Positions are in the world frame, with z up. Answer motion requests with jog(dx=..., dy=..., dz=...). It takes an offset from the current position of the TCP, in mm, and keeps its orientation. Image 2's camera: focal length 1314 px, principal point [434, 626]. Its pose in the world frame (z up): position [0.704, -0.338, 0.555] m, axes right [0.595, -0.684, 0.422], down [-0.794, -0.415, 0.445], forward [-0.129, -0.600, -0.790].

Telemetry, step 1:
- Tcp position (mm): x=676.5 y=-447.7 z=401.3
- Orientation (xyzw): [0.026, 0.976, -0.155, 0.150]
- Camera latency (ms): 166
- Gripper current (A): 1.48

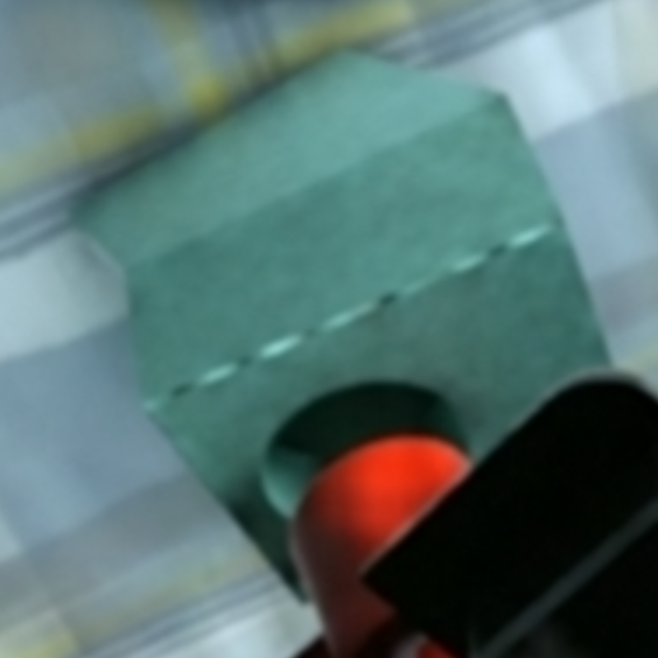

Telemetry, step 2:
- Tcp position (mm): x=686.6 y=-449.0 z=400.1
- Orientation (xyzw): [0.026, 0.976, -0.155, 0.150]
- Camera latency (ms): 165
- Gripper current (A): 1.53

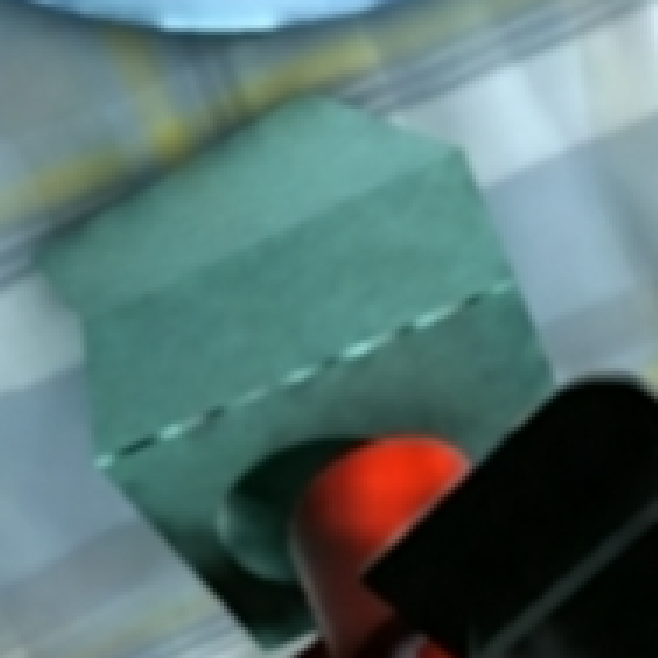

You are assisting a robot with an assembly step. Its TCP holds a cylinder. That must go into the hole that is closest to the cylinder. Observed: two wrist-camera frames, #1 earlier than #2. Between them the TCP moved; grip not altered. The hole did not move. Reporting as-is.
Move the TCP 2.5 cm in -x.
jog(dx=-25.0, dy=0.0, dz=0.0)
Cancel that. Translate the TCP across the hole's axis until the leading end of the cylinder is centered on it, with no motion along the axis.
jog(dx=-8.2, dy=2.2, dz=-3.5)
